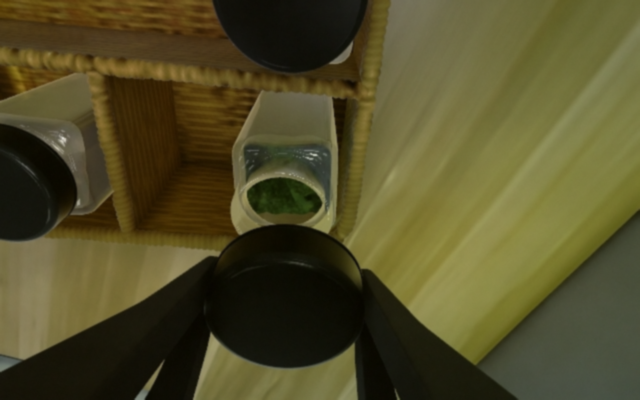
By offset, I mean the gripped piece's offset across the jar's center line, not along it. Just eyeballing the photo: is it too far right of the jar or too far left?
It's too far right.
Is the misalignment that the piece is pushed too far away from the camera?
Yes
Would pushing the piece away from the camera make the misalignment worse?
Yes
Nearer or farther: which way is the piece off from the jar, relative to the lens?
Farther
